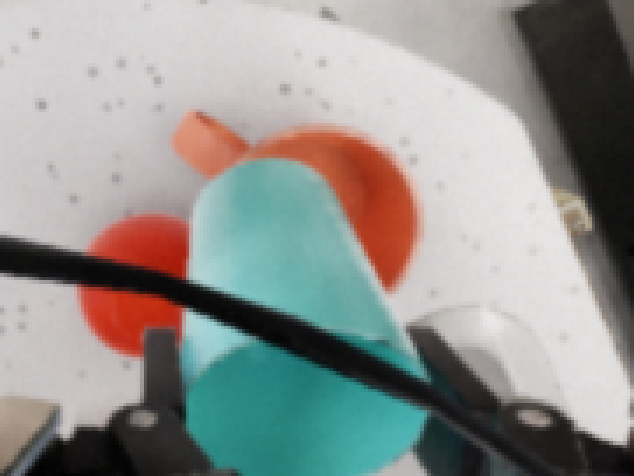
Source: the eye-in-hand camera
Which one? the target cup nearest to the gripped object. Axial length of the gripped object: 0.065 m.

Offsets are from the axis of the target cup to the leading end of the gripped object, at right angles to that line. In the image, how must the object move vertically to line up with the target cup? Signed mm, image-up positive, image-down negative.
-7.1 mm
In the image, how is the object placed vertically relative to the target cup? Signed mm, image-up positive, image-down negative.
+7.1 mm
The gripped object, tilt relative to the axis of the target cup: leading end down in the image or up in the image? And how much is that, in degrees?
22° up
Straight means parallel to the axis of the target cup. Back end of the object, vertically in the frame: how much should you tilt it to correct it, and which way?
22°, up
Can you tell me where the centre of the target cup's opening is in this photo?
(314, 231)
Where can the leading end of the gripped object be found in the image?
(264, 217)
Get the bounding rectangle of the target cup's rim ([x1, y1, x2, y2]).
[215, 131, 416, 322]
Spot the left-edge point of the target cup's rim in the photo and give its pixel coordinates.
(215, 228)
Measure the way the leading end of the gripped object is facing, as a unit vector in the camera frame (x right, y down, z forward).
[0.02, -0.65, 0.76]
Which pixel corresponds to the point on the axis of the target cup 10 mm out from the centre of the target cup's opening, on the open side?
(318, 241)
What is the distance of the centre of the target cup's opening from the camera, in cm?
21.6 cm
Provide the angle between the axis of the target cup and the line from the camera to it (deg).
17
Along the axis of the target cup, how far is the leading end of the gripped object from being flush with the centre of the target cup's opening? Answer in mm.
Can't tell exactly from this far: probably 10 to 32 mm. A closer look would help.
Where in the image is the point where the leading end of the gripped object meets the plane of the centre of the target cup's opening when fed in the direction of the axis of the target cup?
(262, 204)
